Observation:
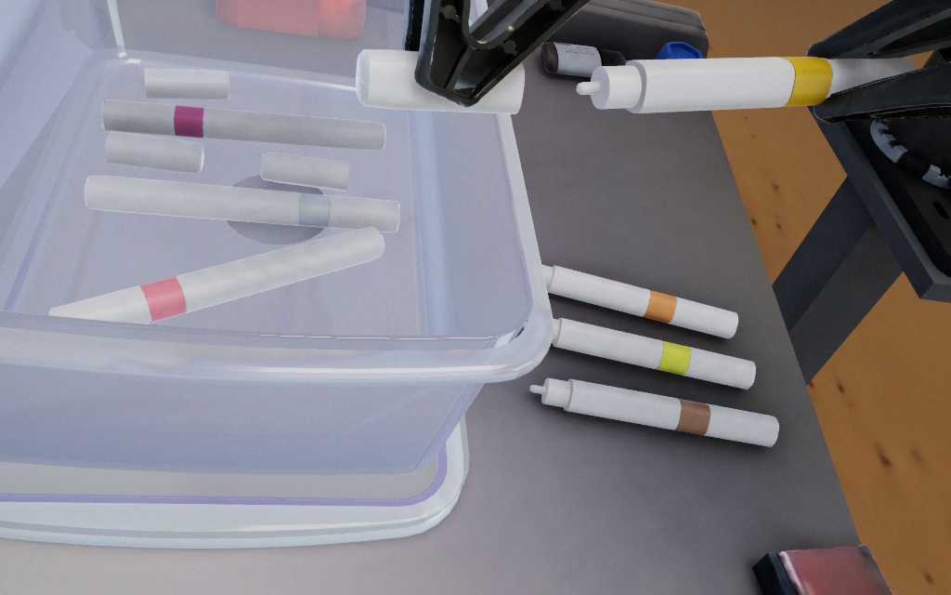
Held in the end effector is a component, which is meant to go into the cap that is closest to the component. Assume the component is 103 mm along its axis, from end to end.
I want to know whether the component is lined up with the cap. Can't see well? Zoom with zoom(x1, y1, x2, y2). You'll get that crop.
zoom(470, 0, 760, 290)
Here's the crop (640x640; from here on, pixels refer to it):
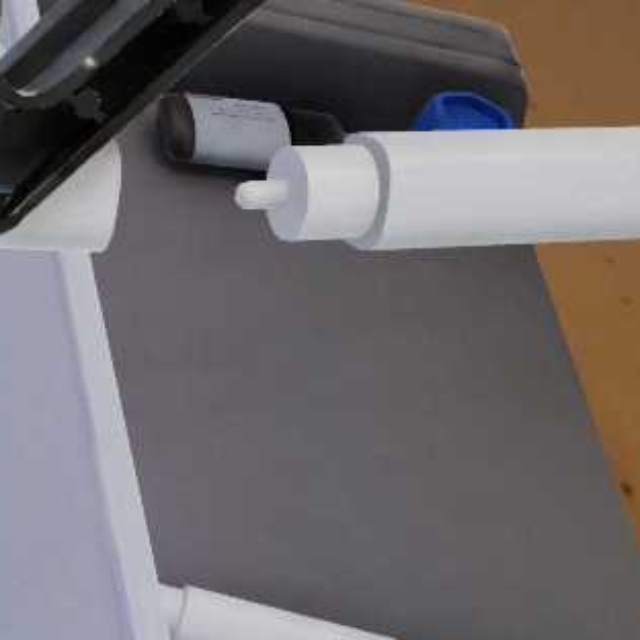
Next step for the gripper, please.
Tilt the component's rear end 4 deg toward the bottom of the picture, pivoting on its leading end. Then slide it straight in.
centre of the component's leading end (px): [236, 195]
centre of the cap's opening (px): [97, 190]
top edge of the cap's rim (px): [101, 136]
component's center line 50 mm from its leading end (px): [610, 183]
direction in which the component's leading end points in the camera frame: [-0.94, 0.11, -0.32]
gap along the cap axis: 16.5 mm
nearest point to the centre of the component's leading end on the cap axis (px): [236, 197]
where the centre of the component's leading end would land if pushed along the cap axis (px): [98, 188]
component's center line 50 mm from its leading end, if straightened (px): [612, 216]
